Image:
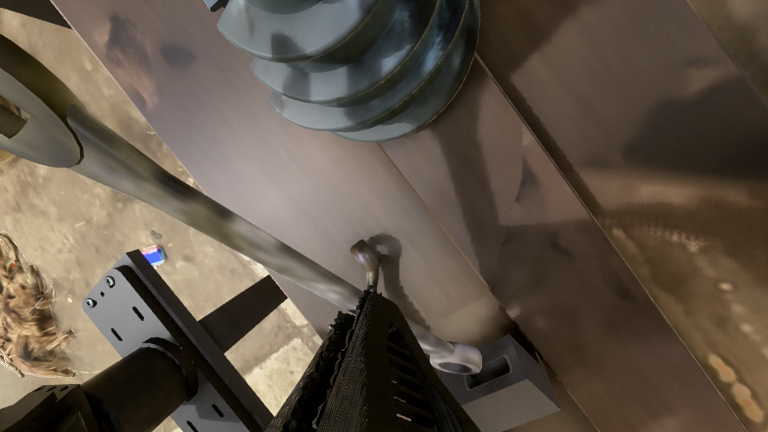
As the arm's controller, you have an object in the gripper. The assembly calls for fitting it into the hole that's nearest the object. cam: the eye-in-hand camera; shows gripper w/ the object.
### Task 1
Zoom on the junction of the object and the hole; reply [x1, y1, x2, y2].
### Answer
[380, 252, 560, 432]
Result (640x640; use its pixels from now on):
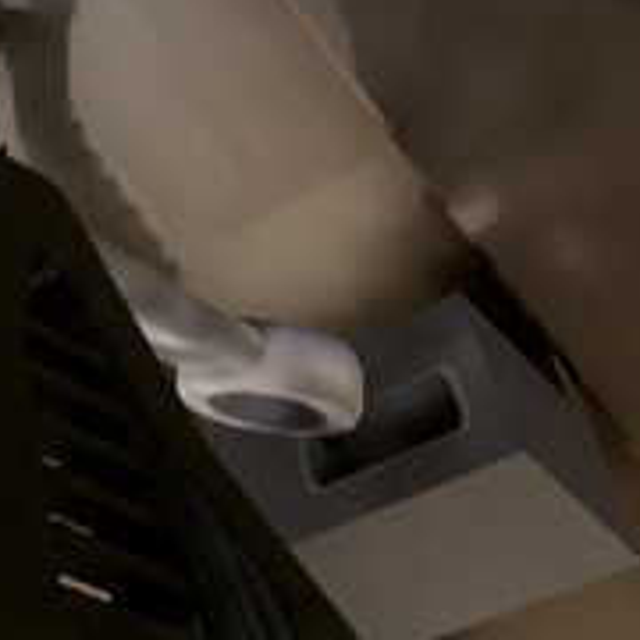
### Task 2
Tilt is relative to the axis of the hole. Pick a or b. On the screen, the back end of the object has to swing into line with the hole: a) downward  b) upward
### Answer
b
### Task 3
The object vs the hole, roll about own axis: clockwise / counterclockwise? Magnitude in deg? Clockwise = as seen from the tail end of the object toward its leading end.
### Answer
clockwise, 21°
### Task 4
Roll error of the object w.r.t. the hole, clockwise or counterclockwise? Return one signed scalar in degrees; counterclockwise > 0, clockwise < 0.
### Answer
-21
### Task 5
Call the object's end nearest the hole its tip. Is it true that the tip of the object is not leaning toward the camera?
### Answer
Yes
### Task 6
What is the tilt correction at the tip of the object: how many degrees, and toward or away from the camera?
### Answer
3° toward the camera
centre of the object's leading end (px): (318, 406)
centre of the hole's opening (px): (379, 429)
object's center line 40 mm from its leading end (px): (153, 313)
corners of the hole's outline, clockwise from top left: (300, 432), (444, 367), (466, 426), (314, 491)
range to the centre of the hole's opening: 20.4 cm
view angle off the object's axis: 36°
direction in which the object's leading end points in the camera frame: [0.69, 0.55, 0.47]
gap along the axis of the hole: 1.55 cm
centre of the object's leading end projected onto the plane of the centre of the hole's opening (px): (371, 450)
